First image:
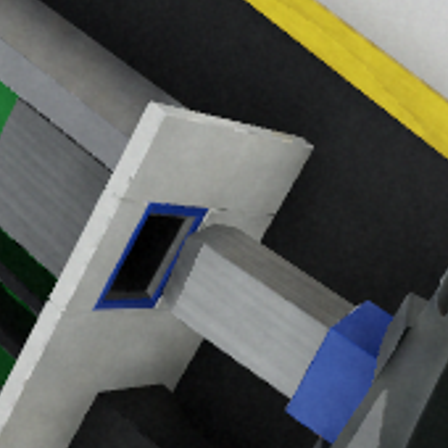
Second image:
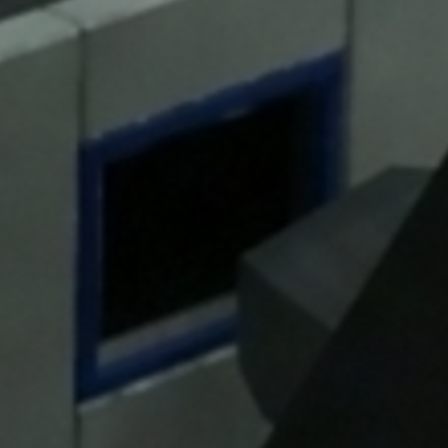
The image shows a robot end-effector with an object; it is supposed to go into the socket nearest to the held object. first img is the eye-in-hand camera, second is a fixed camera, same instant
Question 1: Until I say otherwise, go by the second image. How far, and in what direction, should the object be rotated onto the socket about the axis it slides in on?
12 degrees clockwise

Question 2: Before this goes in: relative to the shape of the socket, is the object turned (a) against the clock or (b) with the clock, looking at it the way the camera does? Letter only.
a

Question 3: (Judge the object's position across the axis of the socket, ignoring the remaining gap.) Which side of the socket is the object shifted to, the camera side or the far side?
The far side, 3.0 mm.

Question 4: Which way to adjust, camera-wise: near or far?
Near.

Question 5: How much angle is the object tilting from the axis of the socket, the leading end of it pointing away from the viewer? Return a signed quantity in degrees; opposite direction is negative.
-7

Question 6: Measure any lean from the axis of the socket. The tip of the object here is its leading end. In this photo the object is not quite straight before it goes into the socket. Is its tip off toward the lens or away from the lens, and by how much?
Toward the lens, 7°

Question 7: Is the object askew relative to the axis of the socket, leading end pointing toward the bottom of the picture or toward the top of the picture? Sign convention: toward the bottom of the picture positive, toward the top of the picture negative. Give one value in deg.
-8
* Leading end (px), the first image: (186, 258)
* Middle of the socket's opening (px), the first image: (152, 259)
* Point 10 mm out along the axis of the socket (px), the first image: (202, 301)
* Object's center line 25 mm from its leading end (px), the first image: (338, 363)
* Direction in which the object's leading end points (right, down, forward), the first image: [-0.79, -0.55, 0.26]
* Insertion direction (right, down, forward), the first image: [-0.70, -0.58, 0.42]
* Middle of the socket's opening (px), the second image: (213, 227)
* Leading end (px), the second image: (313, 263)
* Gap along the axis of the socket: 4.0 mm
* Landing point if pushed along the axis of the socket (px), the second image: (255, 234)
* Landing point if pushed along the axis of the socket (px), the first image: (166, 242)

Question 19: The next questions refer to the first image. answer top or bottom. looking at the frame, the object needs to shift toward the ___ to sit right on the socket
bottom

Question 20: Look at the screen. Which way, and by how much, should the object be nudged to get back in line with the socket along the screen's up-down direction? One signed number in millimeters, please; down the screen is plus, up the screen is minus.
+3.1 mm
